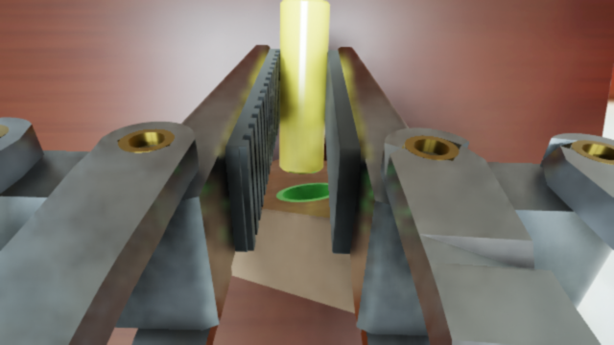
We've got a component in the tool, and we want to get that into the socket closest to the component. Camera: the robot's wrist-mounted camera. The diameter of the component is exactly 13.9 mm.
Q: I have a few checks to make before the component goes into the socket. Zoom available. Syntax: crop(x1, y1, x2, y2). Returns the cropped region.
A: crop(130, 0, 390, 260)
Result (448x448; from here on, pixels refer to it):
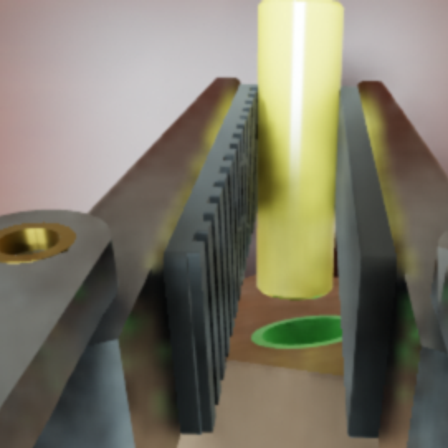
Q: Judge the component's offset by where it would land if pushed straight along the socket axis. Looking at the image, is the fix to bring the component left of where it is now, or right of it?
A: The fix is to bring it right.
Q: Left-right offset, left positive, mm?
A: 1.8 mm
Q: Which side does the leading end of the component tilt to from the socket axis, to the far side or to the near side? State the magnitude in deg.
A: 5.4° to the far side
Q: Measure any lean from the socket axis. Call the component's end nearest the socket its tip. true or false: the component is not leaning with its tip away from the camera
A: false
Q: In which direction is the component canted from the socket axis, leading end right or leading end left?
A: Left
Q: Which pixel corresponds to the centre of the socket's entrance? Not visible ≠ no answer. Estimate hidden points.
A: [307, 330]
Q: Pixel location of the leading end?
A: [294, 296]
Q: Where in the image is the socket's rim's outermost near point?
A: [309, 343]
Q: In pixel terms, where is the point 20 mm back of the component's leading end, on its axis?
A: [297, 188]
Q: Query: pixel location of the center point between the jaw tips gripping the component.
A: [297, 147]
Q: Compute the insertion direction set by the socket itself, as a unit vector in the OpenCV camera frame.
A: [0.11, 0.97, 0.22]
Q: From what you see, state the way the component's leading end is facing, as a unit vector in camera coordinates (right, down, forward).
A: [-0.03, 0.95, 0.31]
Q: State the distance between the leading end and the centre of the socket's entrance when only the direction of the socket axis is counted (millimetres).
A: 6.8
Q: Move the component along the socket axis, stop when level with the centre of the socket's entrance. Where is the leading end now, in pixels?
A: [298, 331]
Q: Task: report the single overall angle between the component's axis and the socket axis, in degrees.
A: 9.3
